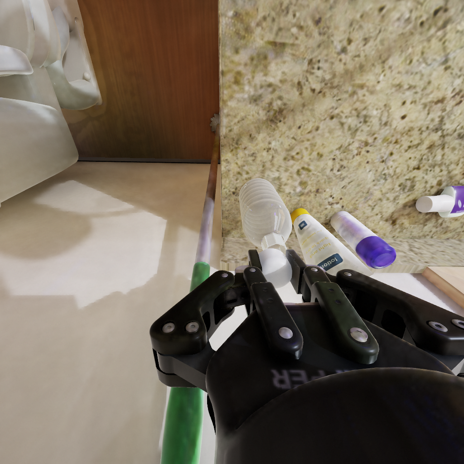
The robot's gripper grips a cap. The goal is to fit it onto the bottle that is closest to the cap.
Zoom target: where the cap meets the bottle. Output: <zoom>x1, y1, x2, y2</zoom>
<zoom>210, 220, 310, 320</zoom>
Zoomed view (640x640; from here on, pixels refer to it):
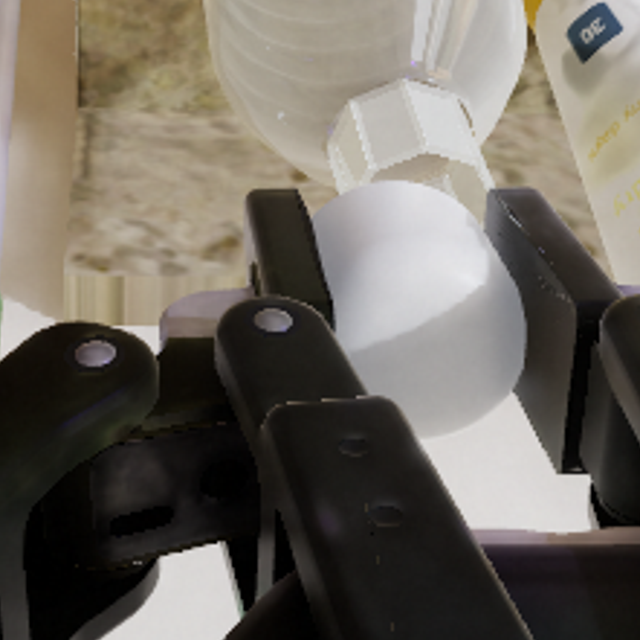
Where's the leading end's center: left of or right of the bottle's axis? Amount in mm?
left, 7.2 mm
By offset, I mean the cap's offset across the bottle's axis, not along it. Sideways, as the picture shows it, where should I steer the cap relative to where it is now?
Further right
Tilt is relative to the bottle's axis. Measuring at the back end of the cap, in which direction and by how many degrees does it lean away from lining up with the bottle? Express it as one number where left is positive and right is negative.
-4°
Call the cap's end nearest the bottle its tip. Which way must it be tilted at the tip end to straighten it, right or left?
right
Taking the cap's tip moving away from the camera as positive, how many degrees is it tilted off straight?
15°
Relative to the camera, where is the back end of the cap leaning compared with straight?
Toward the camera
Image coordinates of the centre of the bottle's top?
[422, 209]
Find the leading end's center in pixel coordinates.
[389, 276]
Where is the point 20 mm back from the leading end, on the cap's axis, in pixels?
[419, 344]
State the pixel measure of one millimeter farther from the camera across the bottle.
5.3
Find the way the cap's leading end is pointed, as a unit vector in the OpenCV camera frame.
[0.01, -0.26, 0.97]
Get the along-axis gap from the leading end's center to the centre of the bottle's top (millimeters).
12.9 mm
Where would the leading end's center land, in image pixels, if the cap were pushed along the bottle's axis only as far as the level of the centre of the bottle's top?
[373, 219]
